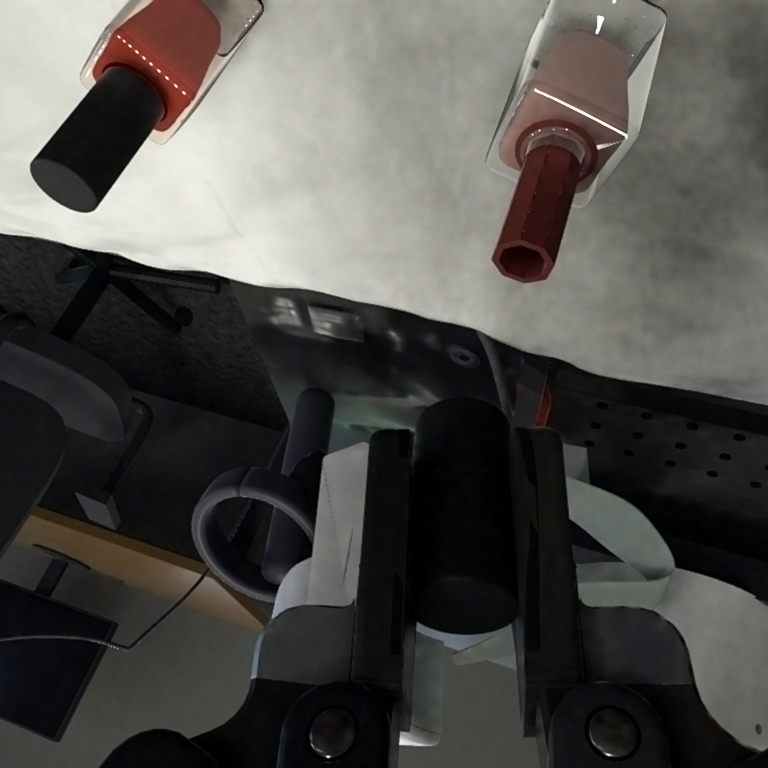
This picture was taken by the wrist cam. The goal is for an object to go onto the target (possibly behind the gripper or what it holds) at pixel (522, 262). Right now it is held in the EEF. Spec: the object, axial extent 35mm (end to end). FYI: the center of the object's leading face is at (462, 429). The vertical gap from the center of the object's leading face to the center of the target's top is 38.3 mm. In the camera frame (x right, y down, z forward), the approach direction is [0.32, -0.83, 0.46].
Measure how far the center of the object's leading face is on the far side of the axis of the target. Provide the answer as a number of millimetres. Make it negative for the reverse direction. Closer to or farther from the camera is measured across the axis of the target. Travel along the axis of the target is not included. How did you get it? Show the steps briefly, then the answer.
Leading end at (462, 429), target at (522, 262)
Gap along the axis ≈ 38.3 mm
Pushed straight on, it lands at (513, 268)
Its miss has a component of 8.1 px farther from the camera
Scale that way ≈ 3.26 px/mm
Offset = 8.1 / 3.26 = 2.5 mm
=> +2.5
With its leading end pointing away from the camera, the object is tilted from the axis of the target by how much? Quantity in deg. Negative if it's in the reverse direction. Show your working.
If it were straight, the object would be seen about 64° from end-on
It's seen about 47° from end-on
Its tail end leans 64 - 47 = 17° closer to the camera, so its leading end points farther from the camera
=> +17
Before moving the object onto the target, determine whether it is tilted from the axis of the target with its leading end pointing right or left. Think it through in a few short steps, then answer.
Leading end at (462, 429)
30 mm back along its center line: (462, 579)
If it were straight, that would be at (411, 591)
The difference has a component of 44.4 px right
At about 6.63 px/mm, that's 44.4 / 6.63 = 6.7 mm
Its tail end leans asin(6.7 / 30) = 13° that way, so its leading end points left
=> left
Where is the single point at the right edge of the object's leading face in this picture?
(508, 436)
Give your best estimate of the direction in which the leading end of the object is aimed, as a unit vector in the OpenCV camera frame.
[0.08, -0.69, 0.72]
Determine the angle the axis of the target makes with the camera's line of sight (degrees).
50 deg
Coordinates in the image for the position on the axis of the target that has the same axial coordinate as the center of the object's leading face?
(471, 426)
